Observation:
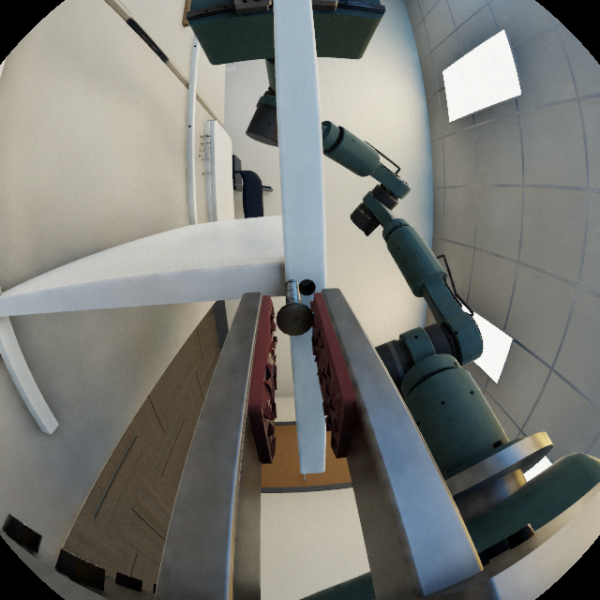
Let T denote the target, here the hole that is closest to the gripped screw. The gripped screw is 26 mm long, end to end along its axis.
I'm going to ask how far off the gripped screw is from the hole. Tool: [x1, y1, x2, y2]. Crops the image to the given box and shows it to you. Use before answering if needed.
[230, 260, 330, 360]
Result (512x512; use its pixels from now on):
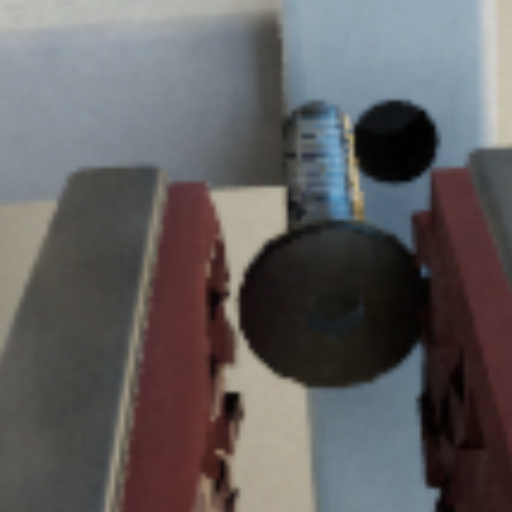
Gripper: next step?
Swing the gripped screw's rear end 4.7° toward the camera, pivoting on its leading end. Shift the gripped screw 0.0054 m right and 0.0022 m away from the camera. Then slide it straight in.
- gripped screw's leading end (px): (316, 130)
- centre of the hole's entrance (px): (394, 142)
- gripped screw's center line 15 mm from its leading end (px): (325, 222)
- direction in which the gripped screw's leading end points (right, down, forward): [-0.06, -0.42, 0.90]
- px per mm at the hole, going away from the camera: 13.1
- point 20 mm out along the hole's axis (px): (417, 248)
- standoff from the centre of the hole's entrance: 0.0016 m
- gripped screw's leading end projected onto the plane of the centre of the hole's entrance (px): (316, 123)
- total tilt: 4.7°
